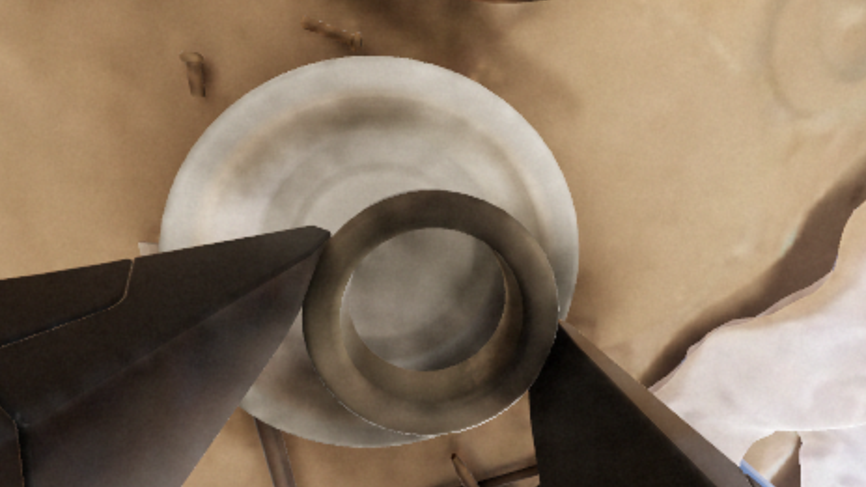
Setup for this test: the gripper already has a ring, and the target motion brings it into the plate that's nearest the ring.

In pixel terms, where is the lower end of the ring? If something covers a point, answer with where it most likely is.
x=428, y=297

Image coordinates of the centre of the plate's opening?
x=385, y=282

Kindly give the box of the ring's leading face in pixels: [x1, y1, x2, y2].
[318, 188, 532, 395]

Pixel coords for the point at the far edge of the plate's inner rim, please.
x=413, y=434

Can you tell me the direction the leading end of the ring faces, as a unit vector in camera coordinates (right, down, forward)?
[-0.06, -0.16, 0.98]

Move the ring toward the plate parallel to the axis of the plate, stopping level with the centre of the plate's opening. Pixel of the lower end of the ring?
x=422, y=279

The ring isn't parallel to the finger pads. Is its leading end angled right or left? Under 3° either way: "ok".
ok

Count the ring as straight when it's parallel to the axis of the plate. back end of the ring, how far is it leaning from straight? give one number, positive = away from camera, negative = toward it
-7°

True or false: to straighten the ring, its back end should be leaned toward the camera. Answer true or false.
false

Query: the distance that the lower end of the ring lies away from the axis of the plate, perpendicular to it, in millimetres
10 mm
